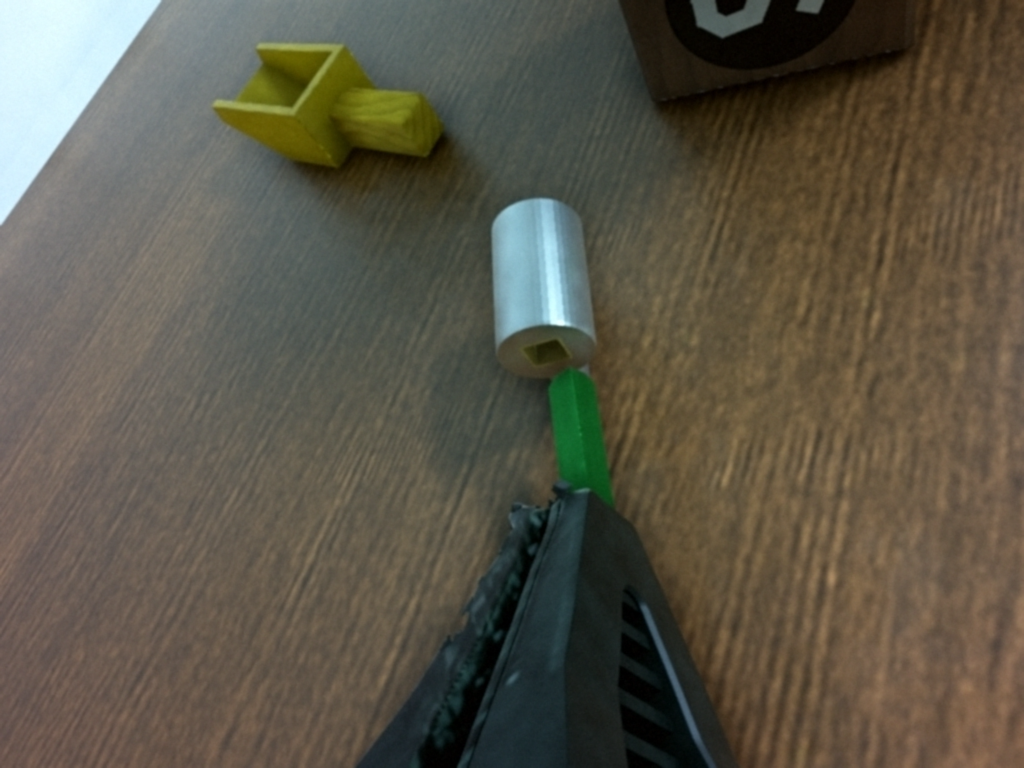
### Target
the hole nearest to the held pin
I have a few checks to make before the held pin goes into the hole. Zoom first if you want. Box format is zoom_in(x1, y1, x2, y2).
zoom_in(420, 270, 680, 530)
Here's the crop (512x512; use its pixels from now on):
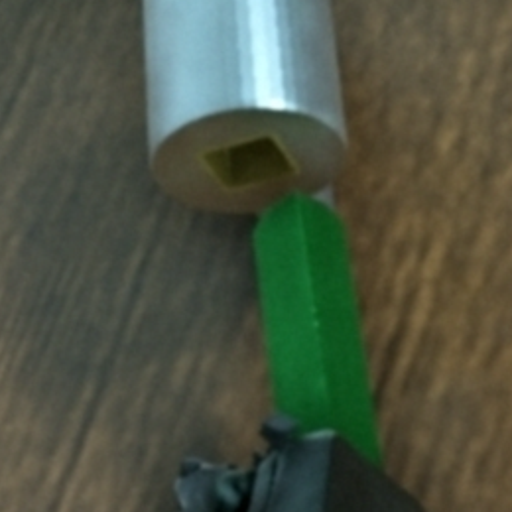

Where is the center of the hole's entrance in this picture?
x=248, y=163

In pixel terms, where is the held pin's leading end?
x=294, y=204

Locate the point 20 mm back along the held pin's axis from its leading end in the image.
x=324, y=411

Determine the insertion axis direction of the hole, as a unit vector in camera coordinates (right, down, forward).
[-0.04, -0.86, 0.51]

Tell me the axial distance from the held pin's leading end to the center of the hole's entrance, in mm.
5.0 mm

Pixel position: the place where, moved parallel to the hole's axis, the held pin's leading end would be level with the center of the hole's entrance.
x=290, y=157

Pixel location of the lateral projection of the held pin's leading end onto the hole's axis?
x=252, y=209

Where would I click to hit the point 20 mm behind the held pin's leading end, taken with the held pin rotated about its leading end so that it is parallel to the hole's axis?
x=314, y=411

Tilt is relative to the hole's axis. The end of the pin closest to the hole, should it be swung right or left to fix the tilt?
It should be swung right.

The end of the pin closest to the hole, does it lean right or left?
It leans left.

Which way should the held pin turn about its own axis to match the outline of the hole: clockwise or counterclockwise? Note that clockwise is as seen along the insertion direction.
clockwise

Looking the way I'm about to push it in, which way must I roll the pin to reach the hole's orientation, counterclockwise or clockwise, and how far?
Clockwise, 27°.
